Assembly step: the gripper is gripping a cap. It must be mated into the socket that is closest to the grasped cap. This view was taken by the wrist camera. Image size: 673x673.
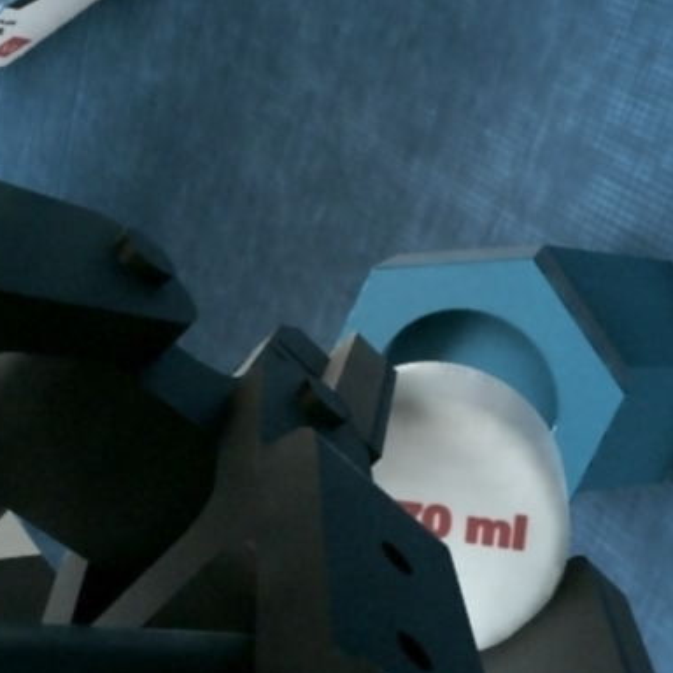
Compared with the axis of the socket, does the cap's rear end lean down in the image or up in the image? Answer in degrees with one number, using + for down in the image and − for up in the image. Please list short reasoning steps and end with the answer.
Leading end at (439, 478)
10 mm back along its center line: (434, 511)
If it were straight, that would be at (427, 501)
The difference has a component of 9.8 px down in the image
At about 8.05 px/mm, that's 9.8 / 8.05 = 1.2 mm
Its rear end leans asin(1.2 / 10) = 7° that way, so its leading end points up in the image
Answer: 7
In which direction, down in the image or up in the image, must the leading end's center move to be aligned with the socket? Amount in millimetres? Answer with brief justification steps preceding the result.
Leading end at (439, 478), socket at (462, 402)
Gap along the axis ≈ 65.8 mm
Pushed straight in, it lands at (491, 381)
Its miss has a component of 21.7 px up in the image
Scale that way ≈ 5.36 px/mm
Offset = 21.7 / 5.36 = 4.0 mm
Answer: down, 4.0 mm
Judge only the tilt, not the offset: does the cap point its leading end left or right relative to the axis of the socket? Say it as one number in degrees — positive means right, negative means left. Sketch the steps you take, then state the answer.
Leading end at (439, 478)
10 mm back along its center line: (434, 511)
If it were straight, that would be at (427, 501)
The difference has a component of 7.3 px right
At about 8.19 px/mm, that's 7.3 / 8.19 = 0.9 mm
Its rear end leans asin(0.9 / 10) = 5° that way, so its leading end points left
Answer: -5
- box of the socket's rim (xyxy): [370, 308, 557, 494]
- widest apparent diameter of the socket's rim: 191 px
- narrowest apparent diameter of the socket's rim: 181 px
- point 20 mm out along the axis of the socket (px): (447, 426)
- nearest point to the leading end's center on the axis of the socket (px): (398, 507)
